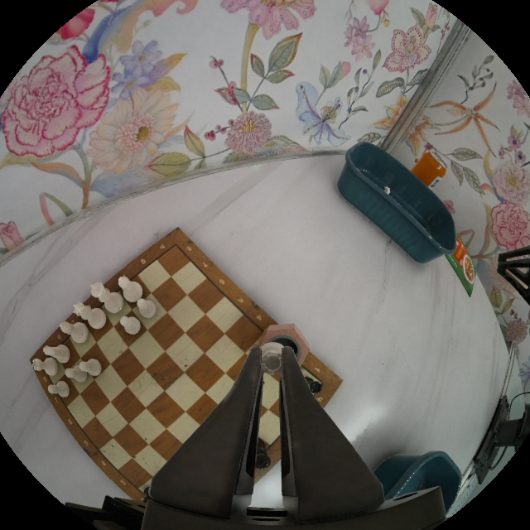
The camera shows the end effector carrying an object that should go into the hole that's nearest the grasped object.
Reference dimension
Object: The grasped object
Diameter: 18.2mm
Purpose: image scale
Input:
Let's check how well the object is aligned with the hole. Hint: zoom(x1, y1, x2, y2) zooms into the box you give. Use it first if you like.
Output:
zoom(220, 310, 330, 420)
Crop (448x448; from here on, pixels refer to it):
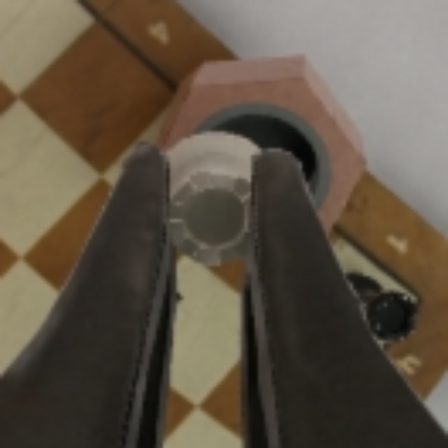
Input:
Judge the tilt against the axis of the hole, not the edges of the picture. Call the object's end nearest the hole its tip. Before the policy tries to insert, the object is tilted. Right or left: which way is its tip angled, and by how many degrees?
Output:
Left, 3 degrees
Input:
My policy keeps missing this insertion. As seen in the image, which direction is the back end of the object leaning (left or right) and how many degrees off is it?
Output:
Right, 3 degrees
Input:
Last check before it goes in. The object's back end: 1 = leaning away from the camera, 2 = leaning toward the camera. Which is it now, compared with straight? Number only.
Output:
2
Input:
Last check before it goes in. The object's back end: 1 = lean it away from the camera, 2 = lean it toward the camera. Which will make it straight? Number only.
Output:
1
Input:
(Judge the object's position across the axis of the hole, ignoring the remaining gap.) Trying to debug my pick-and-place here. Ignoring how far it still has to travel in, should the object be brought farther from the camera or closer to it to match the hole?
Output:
Farther
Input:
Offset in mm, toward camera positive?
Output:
8.3 mm
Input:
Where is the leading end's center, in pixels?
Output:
(214, 195)
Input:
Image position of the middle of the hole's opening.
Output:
(254, 174)
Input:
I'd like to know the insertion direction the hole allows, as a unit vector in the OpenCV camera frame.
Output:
[0.14, 0.07, 0.99]
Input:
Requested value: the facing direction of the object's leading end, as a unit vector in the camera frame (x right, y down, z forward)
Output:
[0.03, 0.32, 0.95]
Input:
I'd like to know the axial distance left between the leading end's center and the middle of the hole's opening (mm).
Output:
36.0 mm
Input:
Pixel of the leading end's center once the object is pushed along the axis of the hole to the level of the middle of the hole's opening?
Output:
(236, 125)
